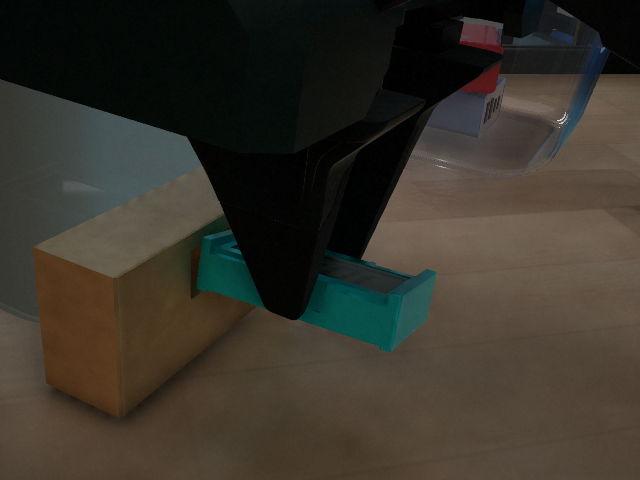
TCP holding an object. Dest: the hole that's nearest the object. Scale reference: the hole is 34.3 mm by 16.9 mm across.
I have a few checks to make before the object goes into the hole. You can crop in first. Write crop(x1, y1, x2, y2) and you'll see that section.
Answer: crop(160, 40, 530, 410)
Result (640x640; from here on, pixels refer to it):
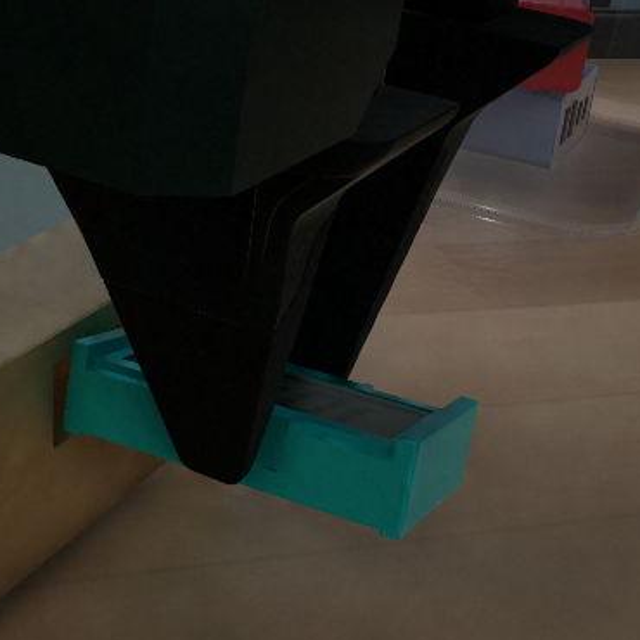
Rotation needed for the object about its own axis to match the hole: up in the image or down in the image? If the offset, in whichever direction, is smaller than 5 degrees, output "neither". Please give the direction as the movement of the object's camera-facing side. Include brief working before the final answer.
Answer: Across its leading end, its midline runs from (112,410) to (124,326)
Matched to the hole, that would run from (118,407) to (118,328)
So it's rolled about 13° up in the image
Final answer: Down
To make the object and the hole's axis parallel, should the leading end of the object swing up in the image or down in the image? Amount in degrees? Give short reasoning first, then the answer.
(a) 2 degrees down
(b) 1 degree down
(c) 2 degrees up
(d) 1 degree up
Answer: Leading end at (118,369)
50 mm back along its center line: (372,445)
If it were straight, that would be at (369,454)
The difference has a component of 9.5 px up in the image
At about 6.02 px/mm, that's 9.5 / 6.02 = 1.6 mm
Its back end leans asin(1.6 / 50) = 2° that way, so its leading end points down in the image
Final answer: c
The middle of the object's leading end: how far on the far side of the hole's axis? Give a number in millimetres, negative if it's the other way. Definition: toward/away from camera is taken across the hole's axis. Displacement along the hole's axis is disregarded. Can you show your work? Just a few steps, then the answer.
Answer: Leading end at (118,369), hole at (109,370)
Gap along the axis ≈ 1.9 mm
Pushed straight in, it lands at (109,366)
Its miss has a component of 1.4 px closer to the camera
Scale that way ≈ 2.69 px/mm
Offset = 1.4 / 2.69 = 0.5 mm
Final answer: -0.5
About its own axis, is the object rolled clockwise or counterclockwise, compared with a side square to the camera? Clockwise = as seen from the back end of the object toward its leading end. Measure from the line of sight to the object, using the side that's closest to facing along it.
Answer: Counterclockwise
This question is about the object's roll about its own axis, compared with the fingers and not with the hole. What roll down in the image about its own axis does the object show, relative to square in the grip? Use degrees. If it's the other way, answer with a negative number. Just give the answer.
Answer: -11
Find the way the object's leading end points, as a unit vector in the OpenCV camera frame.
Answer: [-0.89, -0.25, 0.38]
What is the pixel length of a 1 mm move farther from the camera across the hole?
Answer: 2.7
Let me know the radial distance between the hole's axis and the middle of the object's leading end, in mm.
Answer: 0.9 mm
